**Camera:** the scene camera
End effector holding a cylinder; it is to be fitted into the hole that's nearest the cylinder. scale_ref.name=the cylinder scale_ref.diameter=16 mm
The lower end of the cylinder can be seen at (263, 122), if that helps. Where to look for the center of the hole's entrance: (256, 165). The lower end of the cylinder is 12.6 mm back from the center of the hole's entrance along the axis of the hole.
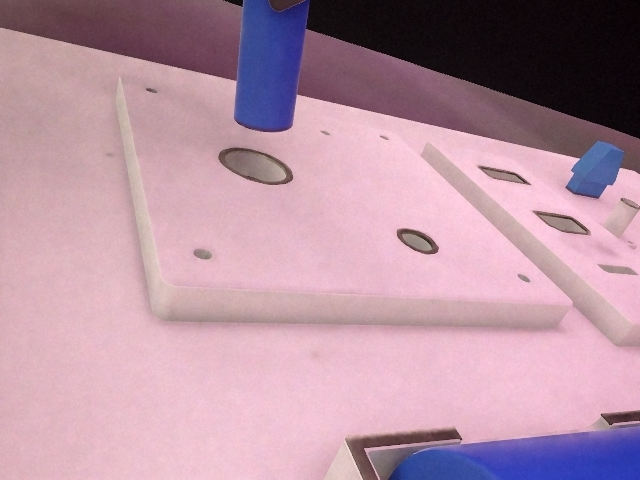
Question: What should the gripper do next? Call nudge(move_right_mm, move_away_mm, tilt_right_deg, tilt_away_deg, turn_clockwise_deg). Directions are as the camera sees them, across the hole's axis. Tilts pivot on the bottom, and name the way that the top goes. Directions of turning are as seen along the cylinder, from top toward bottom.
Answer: nudge(1.6, 0.1, 10, 0, 0)
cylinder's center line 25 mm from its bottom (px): (273, 25)
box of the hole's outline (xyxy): [225, 150, 286, 181]
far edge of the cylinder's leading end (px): (266, 113)
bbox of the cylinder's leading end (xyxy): [233, 112, 292, 133]
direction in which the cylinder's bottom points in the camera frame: [-0.15, 0.86, 0.49]
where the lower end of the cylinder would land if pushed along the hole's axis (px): (250, 163)
